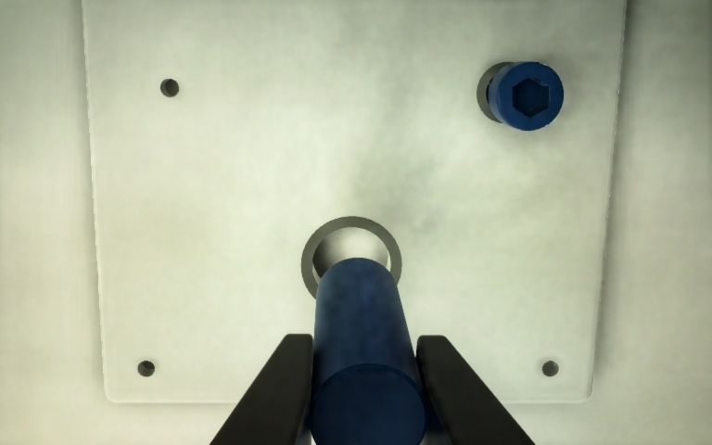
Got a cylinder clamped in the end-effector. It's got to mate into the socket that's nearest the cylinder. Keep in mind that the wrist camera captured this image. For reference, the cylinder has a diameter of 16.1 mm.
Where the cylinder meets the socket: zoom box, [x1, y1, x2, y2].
[160, 90, 500, 430]
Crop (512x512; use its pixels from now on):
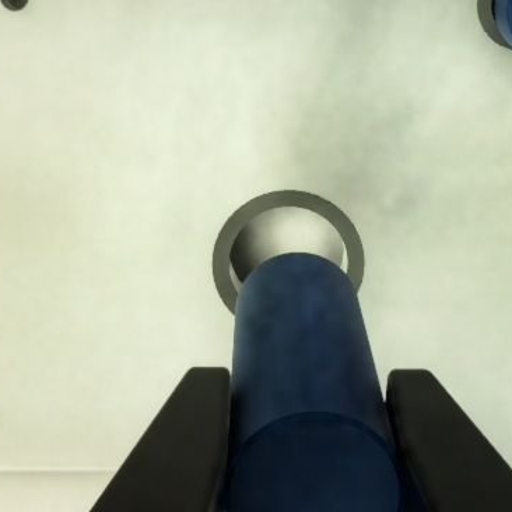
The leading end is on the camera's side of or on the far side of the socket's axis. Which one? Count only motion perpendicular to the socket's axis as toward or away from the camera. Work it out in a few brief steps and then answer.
Leading end at (297, 310), socket at (288, 264)
Gap along the axis ≈ 16.2 mm
Pushed straight in, it lands at (293, 275)
Its miss has a component of 11.4 px away from the camera
Scale that way ≈ 6.67 px/mm
Offset = 11.4 / 6.67 = 1.7 mm
=> Far side
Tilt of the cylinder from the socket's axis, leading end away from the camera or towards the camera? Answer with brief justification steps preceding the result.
Leading end at (297, 310)
30 mm back along its center line: (306, 407)
If it were straight, that would be at (308, 397)
The difference has a component of 8.9 px away from the camera
At about 8.93 px/mm, that's 8.9 / 8.93 = 1.0 mm
Its tail end leans asin(1.0 / 30) = 2° that way, so its leading end points towards the camera
=> Towards
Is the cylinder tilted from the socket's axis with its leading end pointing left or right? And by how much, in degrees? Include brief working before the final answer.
Leading end at (297, 310)
30 mm back along its center line: (306, 407)
If it were straight, that would be at (308, 397)
The difference has a component of 3.0 px left
At about 9.55 px/mm, that's 3.0 / 9.55 = 0.3 mm
Its tail end leans asin(0.3 / 30) = 1° that way, so its leading end points right
=> Right, 1°
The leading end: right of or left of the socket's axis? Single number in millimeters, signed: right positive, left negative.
+0.5
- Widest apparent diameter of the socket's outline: 119 px
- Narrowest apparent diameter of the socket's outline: 113 px
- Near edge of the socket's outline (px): (281, 206)
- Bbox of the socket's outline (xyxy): [228, 206, 347, 320]
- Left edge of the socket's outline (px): (229, 271)
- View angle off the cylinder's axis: 20°
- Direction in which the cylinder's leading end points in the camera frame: [-0.03, -0.25, 0.97]
